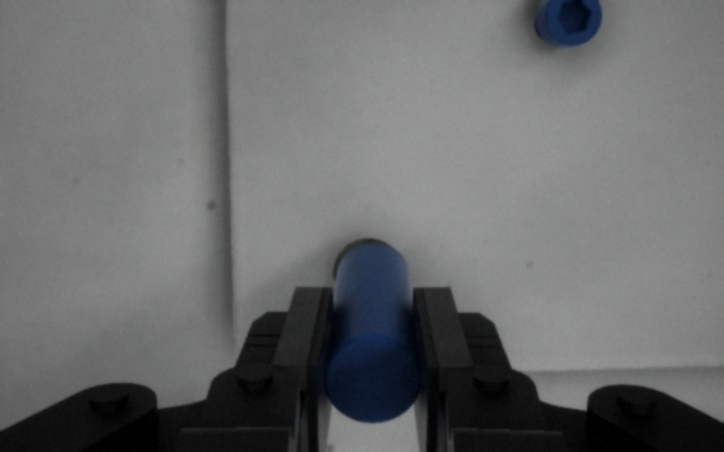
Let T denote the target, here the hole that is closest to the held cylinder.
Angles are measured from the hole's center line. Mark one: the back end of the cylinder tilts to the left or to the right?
left

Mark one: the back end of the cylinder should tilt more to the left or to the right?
right

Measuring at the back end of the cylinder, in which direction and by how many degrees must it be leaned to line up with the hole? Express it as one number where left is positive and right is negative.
-5°

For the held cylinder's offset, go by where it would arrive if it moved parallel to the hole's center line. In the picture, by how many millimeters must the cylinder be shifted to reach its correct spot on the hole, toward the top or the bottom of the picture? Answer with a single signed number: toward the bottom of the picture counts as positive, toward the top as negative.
+2 mm

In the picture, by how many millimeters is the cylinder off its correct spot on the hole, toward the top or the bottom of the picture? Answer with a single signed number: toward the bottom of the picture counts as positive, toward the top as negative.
-2 mm

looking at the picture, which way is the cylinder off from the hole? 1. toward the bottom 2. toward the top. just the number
2

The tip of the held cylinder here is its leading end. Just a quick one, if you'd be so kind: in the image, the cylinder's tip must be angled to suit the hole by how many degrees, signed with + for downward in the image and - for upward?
+9°
